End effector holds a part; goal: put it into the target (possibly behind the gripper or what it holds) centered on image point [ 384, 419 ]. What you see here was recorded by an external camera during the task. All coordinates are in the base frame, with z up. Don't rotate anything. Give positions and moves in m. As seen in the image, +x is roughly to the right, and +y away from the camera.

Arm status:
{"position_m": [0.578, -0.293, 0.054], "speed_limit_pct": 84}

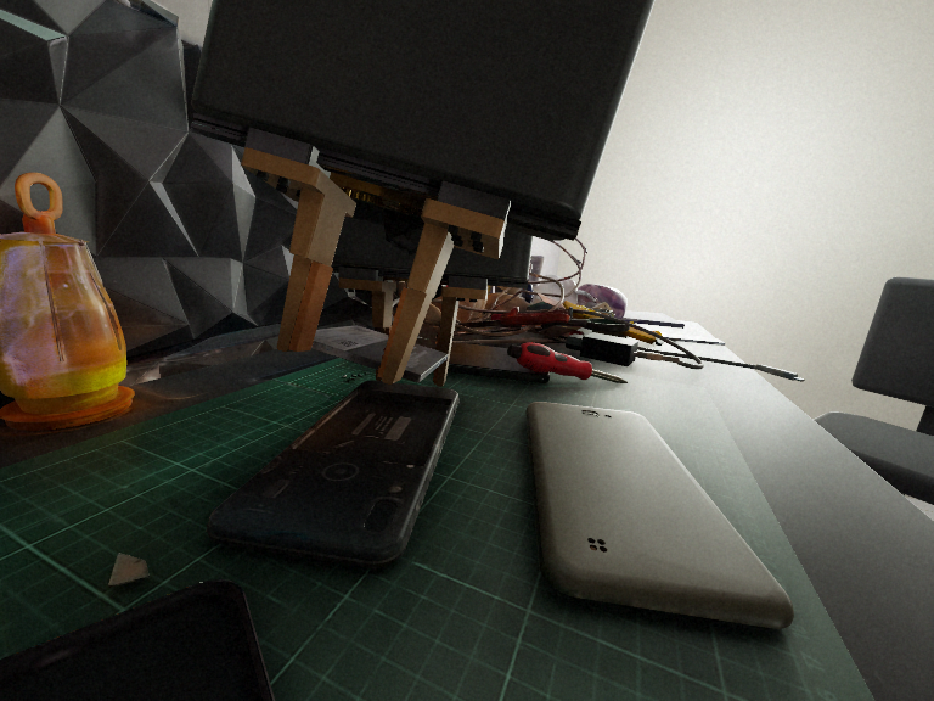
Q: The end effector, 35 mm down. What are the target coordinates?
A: [0.578, -0.293, 0.019]
